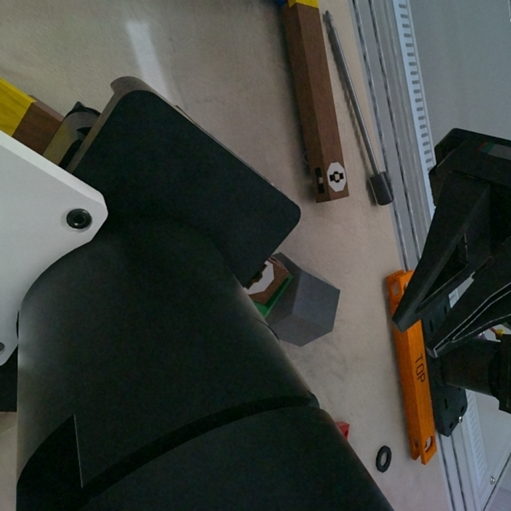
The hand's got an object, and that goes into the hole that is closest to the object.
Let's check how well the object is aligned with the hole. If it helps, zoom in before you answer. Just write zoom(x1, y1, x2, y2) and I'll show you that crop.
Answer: zoom(220, 220, 330, 330)
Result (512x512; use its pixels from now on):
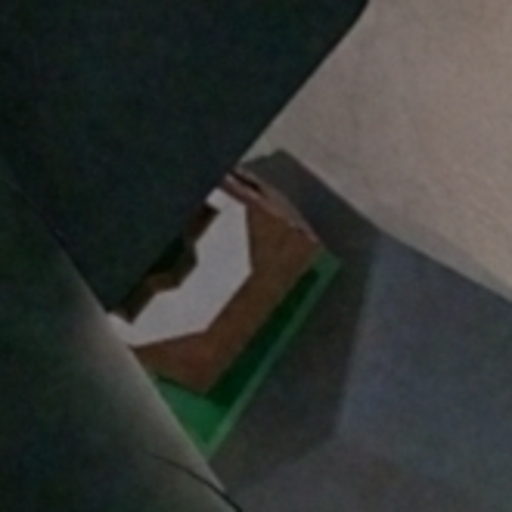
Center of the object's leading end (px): [245, 295]
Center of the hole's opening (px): [232, 327]
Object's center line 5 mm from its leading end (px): [217, 278]
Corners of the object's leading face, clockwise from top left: [285, 195], [326, 246], [203, 399], [170, 340]
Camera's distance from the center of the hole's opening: 22.5 cm
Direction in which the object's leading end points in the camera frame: [0.75, 0.49, 0.44]
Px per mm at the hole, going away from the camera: 4.7
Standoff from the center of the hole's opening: 4.0 mm
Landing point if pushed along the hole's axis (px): [266, 305]
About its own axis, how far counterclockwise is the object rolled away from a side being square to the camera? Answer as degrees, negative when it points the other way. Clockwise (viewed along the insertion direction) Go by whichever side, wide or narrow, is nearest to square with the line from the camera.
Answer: -13.3
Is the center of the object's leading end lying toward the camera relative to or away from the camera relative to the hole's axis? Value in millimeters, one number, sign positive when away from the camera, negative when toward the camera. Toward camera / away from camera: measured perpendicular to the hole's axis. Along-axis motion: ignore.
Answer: -4.4
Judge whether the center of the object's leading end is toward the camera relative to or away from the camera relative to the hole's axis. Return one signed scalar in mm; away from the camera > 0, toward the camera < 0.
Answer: -4.4
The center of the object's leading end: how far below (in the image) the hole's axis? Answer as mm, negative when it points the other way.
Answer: -4.7
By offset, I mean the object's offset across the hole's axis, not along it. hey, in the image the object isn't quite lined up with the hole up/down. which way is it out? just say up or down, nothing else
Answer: up
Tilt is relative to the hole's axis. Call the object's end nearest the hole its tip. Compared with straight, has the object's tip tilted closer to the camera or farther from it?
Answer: Closer to the camera.
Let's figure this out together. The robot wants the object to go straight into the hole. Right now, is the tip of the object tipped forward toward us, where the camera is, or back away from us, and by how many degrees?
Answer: Forward toward us, 8.4 degrees.
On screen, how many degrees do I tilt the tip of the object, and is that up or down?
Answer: 5.9°, up
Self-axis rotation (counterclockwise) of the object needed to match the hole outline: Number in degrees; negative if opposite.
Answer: 3.7
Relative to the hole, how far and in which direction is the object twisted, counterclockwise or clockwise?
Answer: It's twisted 3.7° clockwise.
